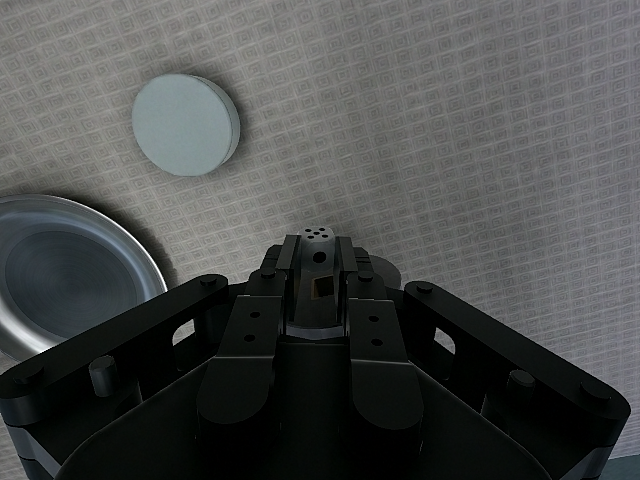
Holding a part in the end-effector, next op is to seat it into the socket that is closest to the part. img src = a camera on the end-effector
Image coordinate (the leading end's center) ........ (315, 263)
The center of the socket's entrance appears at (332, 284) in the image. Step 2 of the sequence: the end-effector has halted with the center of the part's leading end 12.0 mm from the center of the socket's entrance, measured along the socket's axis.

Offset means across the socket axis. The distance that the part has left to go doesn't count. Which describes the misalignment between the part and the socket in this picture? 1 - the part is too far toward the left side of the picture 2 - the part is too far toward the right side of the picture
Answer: 1

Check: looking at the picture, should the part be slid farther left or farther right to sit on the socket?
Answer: Farther right

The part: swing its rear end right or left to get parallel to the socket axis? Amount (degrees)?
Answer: Left, 14°

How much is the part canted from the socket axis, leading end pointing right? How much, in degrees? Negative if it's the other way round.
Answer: -14

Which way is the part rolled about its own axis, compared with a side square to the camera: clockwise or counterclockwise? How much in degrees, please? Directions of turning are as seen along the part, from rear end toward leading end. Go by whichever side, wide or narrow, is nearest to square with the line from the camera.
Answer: Counterclockwise, 12°

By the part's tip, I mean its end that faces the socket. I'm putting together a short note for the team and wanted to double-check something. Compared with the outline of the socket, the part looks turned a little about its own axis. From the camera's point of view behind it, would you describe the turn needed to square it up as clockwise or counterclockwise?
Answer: Clockwise

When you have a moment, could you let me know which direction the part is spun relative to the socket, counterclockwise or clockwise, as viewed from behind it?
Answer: Counterclockwise

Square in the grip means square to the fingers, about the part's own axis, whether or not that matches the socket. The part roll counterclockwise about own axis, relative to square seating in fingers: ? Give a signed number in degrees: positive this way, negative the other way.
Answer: 13

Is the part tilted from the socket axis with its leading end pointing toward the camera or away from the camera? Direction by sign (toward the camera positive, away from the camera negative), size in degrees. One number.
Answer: -8

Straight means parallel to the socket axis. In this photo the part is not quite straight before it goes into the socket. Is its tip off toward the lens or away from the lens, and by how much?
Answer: Away from the lens, 8°
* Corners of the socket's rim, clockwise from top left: (314, 279), (349, 272), (353, 290), (313, 298)
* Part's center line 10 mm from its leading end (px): (316, 245)
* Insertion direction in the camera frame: [0.23, 0.90, 0.37]
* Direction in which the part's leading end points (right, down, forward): [-0.02, 0.87, 0.49]
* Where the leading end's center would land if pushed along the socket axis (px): (321, 284)
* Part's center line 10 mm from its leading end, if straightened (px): (311, 244)
